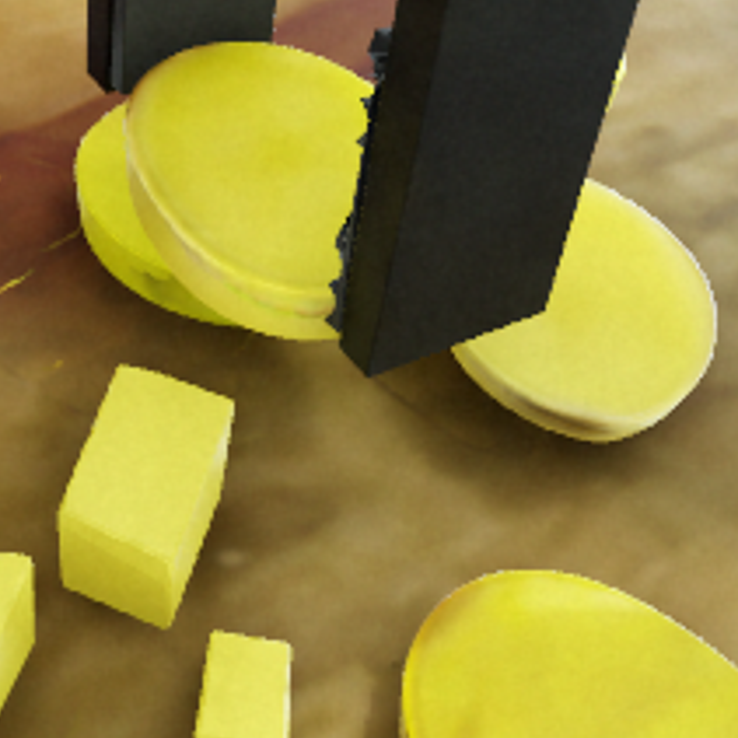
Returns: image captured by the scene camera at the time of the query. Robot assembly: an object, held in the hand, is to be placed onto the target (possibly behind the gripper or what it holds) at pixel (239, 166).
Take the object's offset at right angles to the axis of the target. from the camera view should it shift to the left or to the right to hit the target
to the left

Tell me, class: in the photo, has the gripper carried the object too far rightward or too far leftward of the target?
It has carried it too far rightward.

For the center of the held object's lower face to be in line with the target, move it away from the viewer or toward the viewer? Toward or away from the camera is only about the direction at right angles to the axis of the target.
Away

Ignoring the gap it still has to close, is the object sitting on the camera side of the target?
Yes

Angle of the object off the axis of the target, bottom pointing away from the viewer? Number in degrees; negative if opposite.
-0.6

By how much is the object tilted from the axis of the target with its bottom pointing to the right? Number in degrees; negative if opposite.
0.5

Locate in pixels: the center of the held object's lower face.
(276, 210)

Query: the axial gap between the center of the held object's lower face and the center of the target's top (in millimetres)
20.0

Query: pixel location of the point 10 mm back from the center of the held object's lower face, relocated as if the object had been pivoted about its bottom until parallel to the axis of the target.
(284, 156)

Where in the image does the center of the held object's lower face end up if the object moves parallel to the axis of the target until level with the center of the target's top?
(262, 310)
